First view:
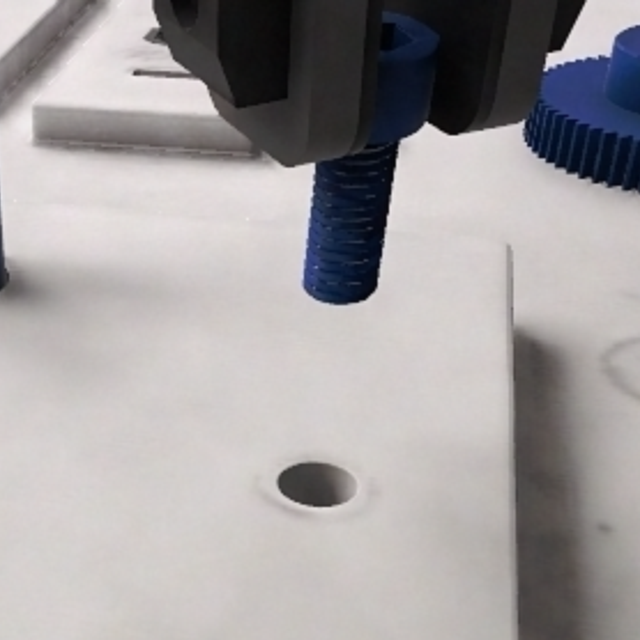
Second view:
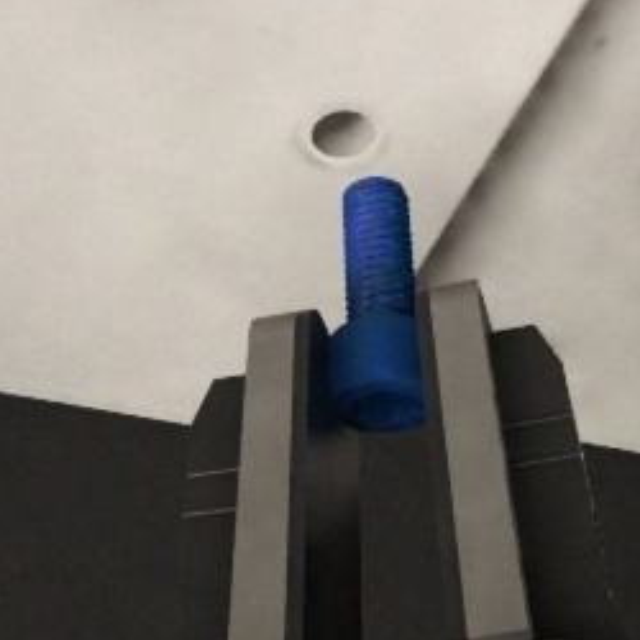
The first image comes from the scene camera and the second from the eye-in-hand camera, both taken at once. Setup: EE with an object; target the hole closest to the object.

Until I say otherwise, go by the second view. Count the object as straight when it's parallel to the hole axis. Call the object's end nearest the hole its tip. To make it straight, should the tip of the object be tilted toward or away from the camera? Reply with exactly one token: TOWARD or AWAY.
AWAY
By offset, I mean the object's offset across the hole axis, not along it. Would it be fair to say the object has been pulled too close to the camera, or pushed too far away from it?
pulled
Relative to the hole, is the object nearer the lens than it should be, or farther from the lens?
Nearer
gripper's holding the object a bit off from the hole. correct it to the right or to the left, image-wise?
to the left
